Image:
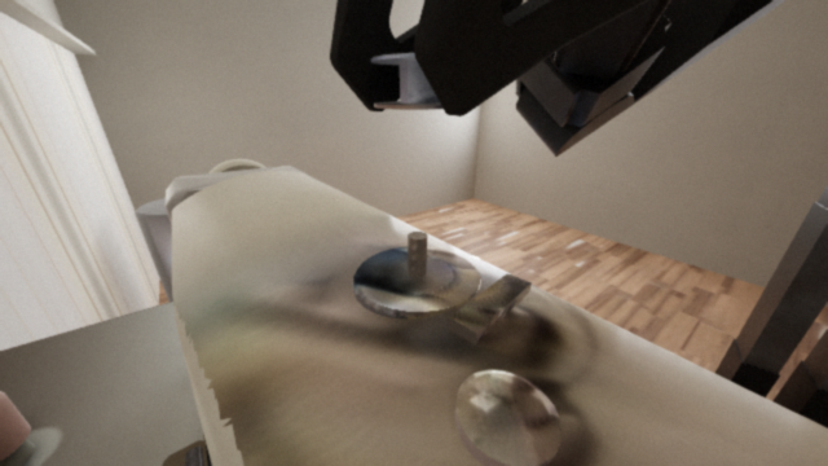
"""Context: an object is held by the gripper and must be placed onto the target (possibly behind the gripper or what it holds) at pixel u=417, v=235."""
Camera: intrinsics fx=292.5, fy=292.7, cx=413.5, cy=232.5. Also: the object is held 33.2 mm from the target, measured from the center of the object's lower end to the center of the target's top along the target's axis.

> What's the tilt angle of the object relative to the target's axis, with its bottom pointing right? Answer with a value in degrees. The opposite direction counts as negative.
1
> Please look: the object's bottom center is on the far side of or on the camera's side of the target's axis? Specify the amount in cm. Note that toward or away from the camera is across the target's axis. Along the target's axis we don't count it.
Camera's side, 0.79 cm
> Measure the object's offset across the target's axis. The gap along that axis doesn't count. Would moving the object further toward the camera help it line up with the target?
No
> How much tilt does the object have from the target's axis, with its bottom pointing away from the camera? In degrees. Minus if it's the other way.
3
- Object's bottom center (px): (424, 106)
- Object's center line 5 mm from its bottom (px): (424, 79)
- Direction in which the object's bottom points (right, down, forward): [0.01, 0.89, 0.45]
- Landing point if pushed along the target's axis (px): (421, 247)
